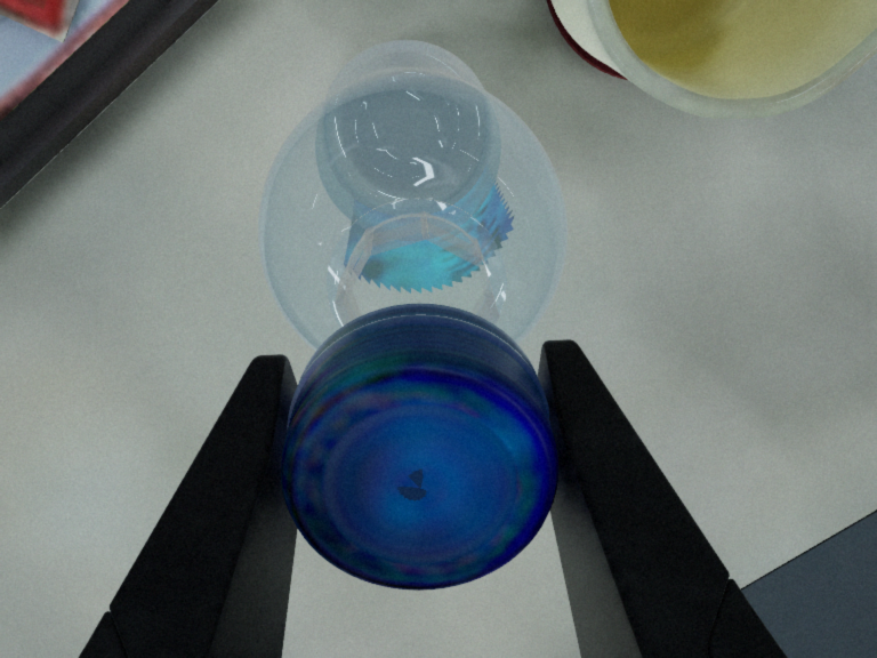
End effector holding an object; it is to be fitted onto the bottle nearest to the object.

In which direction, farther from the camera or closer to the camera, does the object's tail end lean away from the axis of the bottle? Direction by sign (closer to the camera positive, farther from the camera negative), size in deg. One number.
0
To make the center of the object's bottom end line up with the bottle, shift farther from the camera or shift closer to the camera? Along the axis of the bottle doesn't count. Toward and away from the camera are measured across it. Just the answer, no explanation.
closer
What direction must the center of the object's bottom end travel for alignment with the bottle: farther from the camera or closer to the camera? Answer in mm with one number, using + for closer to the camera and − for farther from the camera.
1.9
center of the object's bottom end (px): (419, 416)
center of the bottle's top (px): (417, 310)
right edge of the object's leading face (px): (543, 410)
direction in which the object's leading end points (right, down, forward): [-0.03, -0.41, 0.91]
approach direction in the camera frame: [-0.05, -0.41, 0.91]
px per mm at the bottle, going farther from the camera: 5.5
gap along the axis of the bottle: 31.3 mm
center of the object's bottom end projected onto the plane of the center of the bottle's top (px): (414, 320)
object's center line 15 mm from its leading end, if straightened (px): (423, 484)
